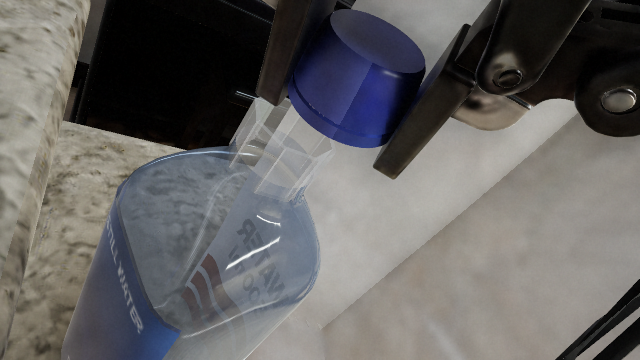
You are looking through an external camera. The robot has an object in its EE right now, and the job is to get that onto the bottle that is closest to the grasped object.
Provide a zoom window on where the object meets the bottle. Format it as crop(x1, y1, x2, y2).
crop(200, 0, 420, 220)
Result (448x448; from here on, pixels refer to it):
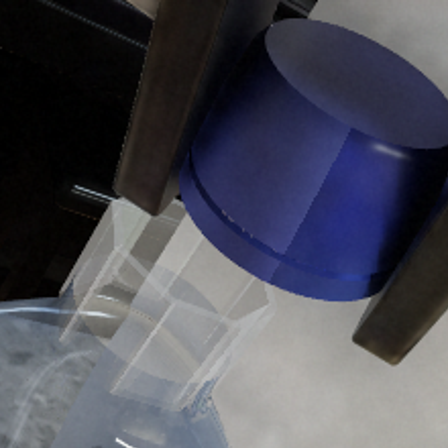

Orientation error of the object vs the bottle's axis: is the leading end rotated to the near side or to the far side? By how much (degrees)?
9° to the far side

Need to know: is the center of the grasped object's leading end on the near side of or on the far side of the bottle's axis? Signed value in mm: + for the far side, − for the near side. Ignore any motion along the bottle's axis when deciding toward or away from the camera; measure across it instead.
6

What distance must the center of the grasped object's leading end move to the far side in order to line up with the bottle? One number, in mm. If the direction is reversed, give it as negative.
-6
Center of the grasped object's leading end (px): (288, 220)
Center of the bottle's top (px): (196, 255)
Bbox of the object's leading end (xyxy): [176, 146, 393, 307]
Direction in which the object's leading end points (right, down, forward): [-0.37, 0.63, 0.68]
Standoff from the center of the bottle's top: 9 mm
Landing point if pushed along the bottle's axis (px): (251, 270)
